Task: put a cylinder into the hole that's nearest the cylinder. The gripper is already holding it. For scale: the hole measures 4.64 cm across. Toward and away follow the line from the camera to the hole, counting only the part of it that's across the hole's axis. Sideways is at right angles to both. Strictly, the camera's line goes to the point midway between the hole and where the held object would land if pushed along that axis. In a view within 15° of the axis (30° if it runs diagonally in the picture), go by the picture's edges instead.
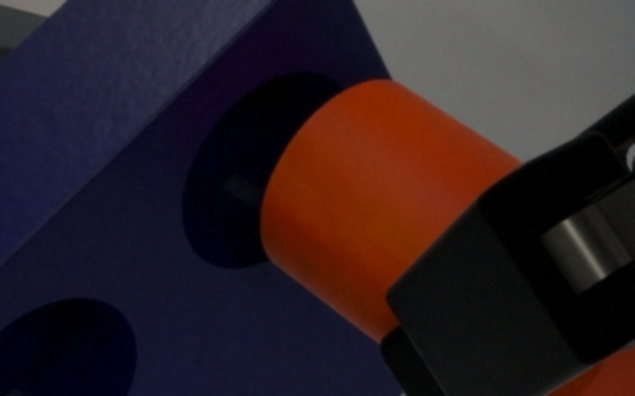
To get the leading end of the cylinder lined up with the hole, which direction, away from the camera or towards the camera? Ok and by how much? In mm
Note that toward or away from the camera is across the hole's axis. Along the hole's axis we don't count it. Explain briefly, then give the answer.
Leading end at (341, 176), hole at (271, 172)
Gap along the axis ≈ 12.7 mm
Pushed straight in, it lands at (302, 148)
Its miss has a component of 10.9 px away from the camera
Scale that way ≈ 3.0 px/mm
Offset = 10.9 / 3.0 = 3.6 mm
=> Towards, 3.6 mm
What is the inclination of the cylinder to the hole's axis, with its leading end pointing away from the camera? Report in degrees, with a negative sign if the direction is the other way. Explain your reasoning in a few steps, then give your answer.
If it were straight, the cylinder would be seen about 53° from end-on
It's seen about 57° from end-on
Its tail end leans 57 - 53 = 4° away from the camera, so its leading end points towards the camera
=> -4
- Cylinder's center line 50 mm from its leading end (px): (520, 302)
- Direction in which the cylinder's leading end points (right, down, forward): [-0.67, -0.50, 0.55]
